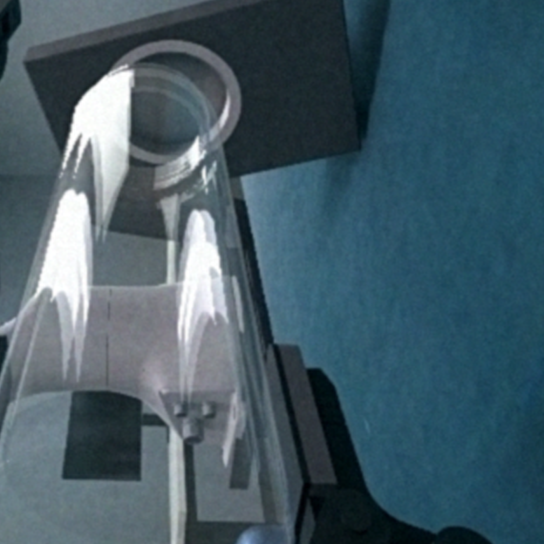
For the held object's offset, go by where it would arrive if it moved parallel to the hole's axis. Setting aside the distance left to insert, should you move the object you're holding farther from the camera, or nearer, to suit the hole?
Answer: Farther
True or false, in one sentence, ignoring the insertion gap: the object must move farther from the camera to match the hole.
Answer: True, it must move farther from the camera.
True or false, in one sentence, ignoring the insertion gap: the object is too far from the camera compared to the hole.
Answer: False, it is not too far from the camera.
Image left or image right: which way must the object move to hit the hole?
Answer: Image right
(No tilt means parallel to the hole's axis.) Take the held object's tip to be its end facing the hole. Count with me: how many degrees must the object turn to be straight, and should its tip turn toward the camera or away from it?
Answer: 3 degrees, toward the camera.
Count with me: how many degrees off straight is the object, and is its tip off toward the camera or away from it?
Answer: 3 degrees, away from the camera.
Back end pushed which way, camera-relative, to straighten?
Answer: Away from the camera.
